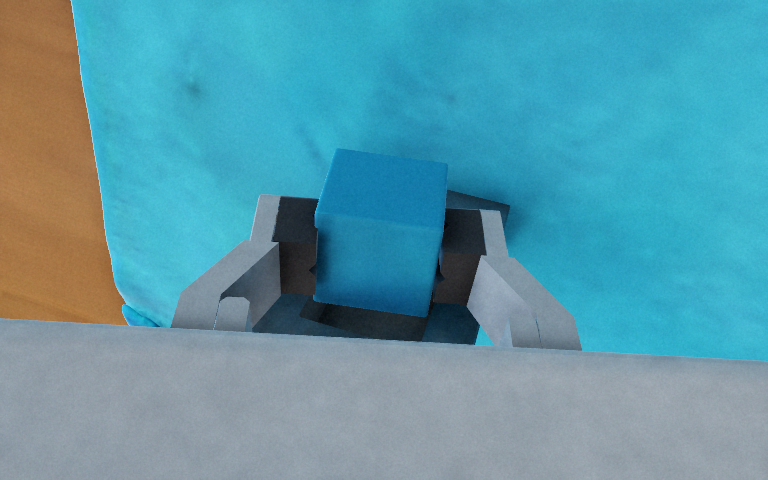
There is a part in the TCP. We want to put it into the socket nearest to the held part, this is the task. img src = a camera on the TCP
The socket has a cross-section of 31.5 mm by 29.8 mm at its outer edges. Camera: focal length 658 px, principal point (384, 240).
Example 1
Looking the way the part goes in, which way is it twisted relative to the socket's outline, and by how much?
Counterclockwise, 10°
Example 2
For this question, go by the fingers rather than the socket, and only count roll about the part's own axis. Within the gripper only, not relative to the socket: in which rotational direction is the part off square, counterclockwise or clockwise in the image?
Clockwise
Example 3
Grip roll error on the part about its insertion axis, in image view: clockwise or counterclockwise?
clockwise
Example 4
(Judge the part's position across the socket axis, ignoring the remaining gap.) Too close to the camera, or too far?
Too far.
